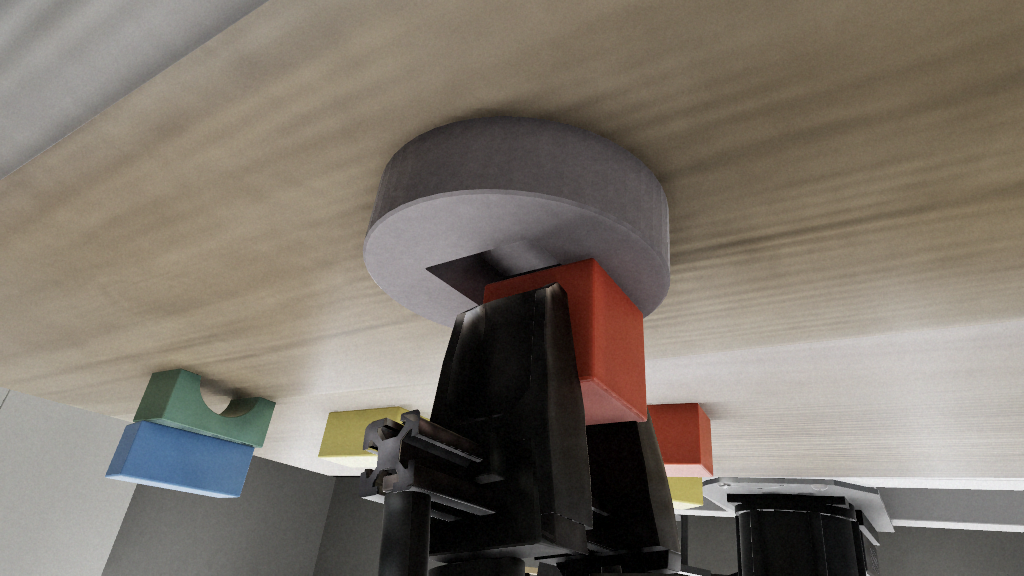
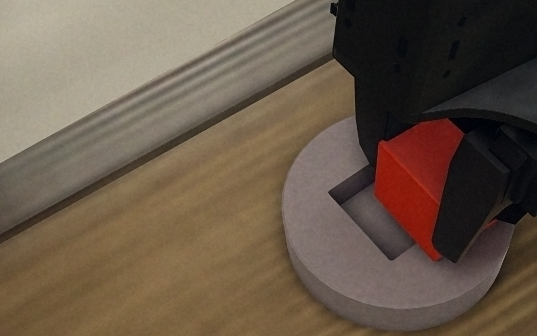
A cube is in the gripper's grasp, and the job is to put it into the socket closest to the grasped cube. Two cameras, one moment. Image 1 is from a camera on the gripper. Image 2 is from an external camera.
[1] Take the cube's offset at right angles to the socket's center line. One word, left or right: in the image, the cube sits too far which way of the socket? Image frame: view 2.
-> right

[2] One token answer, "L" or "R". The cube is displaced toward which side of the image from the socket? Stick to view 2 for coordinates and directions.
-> R

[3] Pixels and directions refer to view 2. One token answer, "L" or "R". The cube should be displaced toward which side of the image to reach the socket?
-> L

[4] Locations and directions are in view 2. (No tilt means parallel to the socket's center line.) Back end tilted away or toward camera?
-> away

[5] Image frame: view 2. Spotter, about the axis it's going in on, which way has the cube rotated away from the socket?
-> Clockwise

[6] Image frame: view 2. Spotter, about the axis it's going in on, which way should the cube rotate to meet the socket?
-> Counterclockwise

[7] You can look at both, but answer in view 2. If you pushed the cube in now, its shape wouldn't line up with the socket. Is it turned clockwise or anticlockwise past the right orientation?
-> It's turned clockwise past it.
